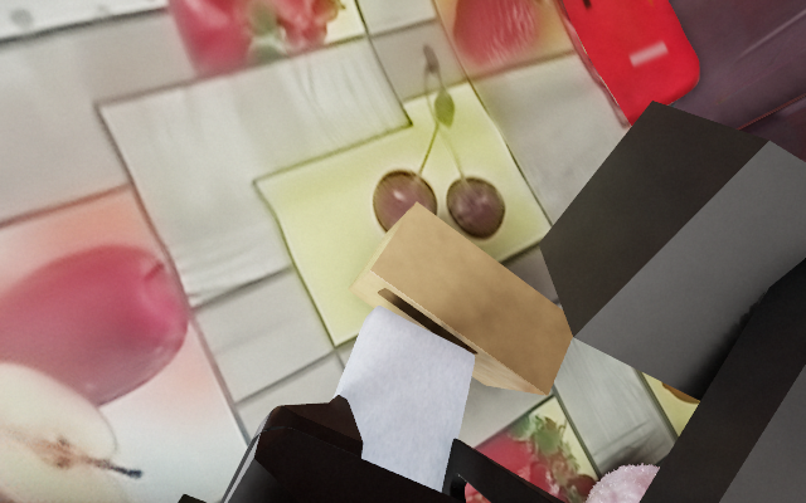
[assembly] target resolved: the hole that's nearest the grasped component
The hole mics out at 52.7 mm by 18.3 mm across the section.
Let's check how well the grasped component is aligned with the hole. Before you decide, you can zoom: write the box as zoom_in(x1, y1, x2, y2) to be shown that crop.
zoom_in(300, 233, 570, 503)
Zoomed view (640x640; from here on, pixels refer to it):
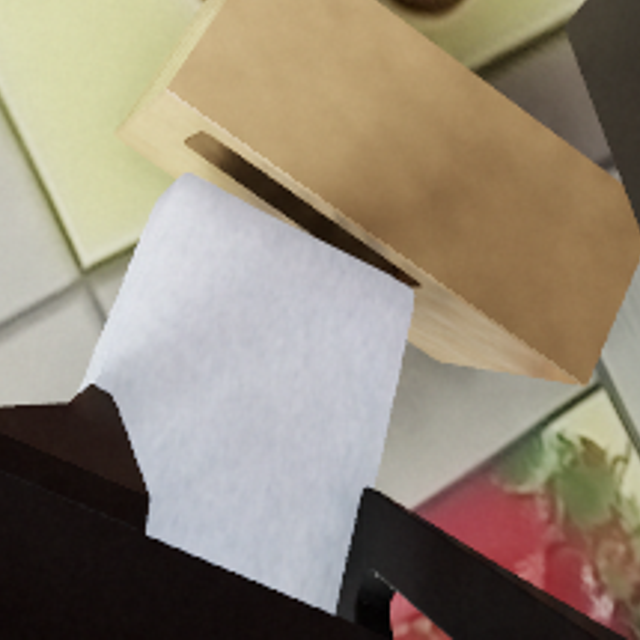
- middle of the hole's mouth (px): [300, 212]
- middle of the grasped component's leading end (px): [287, 240]
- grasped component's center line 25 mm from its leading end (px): [249, 363]
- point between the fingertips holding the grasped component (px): [218, 472]
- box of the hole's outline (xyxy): [179, 128, 427, 287]
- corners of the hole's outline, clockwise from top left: [179, 142], [203, 128], [427, 287], [385, 286]
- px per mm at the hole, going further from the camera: 1.3
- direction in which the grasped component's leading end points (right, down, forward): [0.30, -0.75, 0.58]
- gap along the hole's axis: 6.0 mm
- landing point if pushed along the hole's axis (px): [302, 213]
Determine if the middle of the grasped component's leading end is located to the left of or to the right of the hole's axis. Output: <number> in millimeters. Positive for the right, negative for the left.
0.5
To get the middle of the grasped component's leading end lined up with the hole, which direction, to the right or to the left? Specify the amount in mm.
0.5 mm left
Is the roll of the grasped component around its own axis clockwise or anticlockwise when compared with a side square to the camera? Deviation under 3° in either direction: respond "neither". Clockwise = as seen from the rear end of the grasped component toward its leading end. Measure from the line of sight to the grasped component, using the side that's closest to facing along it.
clockwise
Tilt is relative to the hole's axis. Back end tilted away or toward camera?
toward
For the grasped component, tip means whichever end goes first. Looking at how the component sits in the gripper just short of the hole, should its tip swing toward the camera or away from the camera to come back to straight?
Its tip should swing 14° toward the camera.
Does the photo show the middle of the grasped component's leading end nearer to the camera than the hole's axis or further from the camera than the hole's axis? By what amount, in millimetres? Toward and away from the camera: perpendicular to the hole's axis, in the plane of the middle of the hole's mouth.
Unclear from this view: somewhere between 8.0 mm nearer and 3.0 mm further. I'd look again from closer, or from another side.
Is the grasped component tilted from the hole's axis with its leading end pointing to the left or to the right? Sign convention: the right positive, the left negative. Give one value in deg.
-12
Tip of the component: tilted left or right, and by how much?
Left by 12°
